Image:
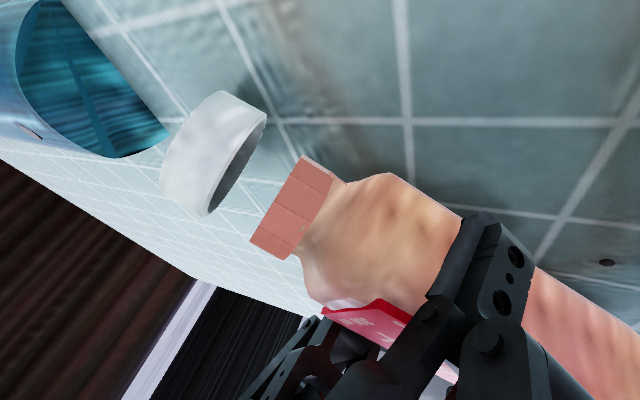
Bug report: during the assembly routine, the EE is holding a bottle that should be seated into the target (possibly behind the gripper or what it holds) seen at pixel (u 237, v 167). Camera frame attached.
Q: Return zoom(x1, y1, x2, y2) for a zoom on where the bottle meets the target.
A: zoom(130, 0, 520, 390)
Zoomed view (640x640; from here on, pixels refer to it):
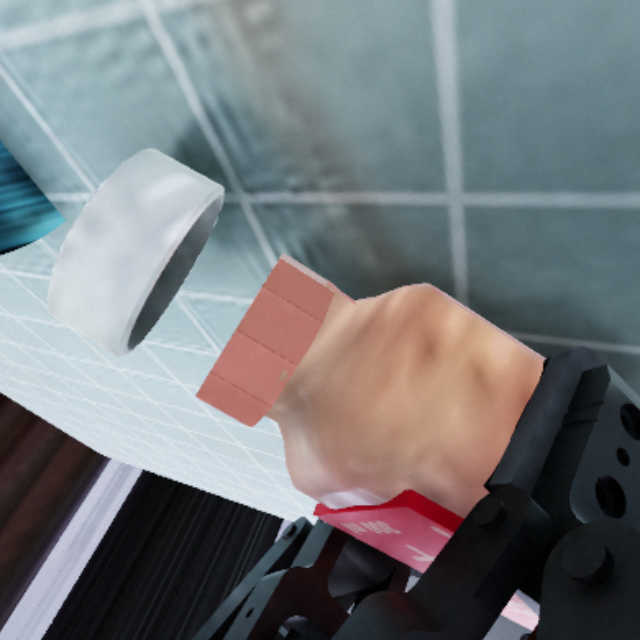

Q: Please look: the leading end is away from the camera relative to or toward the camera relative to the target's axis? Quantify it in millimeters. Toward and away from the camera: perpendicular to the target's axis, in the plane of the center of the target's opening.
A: Hard to tell from this view: somewhere between 12.0 mm toward and 0.0 mm. I'd look again from closer, or from another side.

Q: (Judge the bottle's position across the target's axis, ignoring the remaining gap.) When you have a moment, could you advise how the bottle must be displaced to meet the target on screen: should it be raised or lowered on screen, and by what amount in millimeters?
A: Raised, 2.6 mm

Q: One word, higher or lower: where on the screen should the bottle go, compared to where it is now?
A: higher
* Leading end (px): [238, 323]
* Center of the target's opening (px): [176, 274]
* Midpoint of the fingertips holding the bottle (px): [503, 419]
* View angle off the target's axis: 82.4°
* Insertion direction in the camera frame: [-0.85, -0.50, -0.17]
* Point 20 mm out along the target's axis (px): [257, 321]
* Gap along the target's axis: 16.6 mm
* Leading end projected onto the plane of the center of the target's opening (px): [168, 283]
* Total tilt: 1.4°
